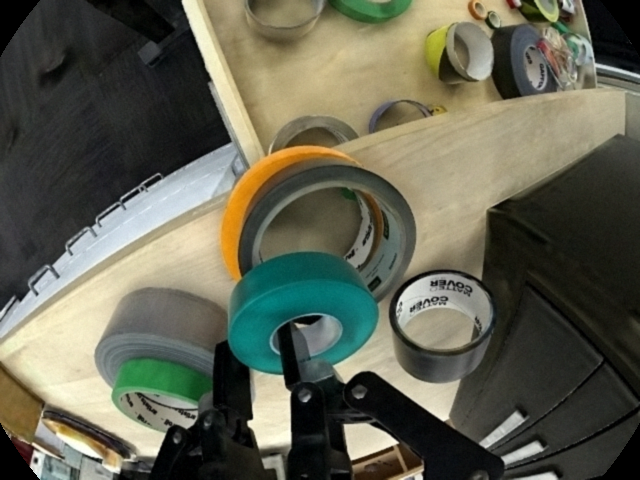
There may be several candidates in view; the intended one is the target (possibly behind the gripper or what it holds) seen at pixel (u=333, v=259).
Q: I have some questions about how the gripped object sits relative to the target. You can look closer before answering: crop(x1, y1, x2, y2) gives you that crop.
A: crop(150, 70, 540, 460)
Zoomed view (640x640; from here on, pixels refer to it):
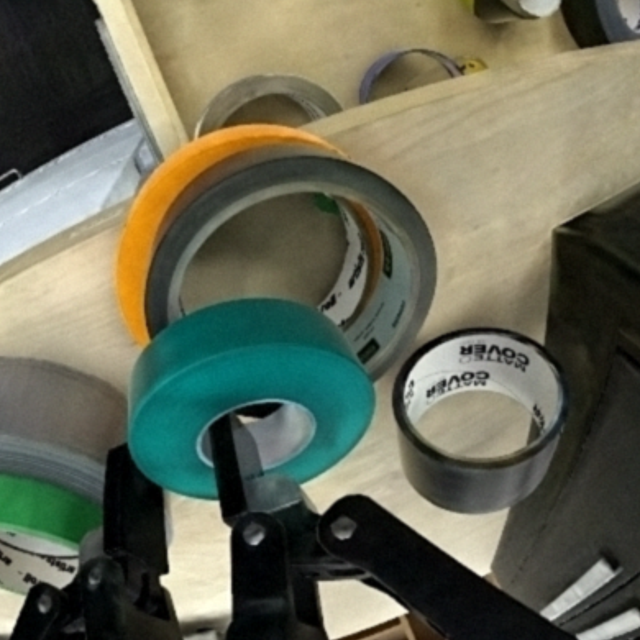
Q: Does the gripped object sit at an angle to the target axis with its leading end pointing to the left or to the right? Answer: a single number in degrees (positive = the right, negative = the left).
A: -0.9
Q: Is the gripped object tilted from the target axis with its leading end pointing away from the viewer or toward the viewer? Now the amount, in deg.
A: toward, 4.3°
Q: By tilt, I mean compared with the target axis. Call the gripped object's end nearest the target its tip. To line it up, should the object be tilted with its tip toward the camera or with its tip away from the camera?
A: Tilt it 4.3° with its tip away from the camera.
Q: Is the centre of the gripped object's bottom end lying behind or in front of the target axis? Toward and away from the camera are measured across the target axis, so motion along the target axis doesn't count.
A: behind
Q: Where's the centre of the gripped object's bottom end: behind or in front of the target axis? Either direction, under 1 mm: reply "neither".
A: behind
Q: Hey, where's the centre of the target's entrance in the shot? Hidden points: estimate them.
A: (300, 311)
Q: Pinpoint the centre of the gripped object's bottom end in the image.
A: (244, 391)
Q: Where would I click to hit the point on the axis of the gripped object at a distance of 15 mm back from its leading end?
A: (253, 427)
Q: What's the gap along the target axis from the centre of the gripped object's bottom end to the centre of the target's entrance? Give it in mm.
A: 7.0 mm
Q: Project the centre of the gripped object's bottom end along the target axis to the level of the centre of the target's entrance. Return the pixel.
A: (241, 377)
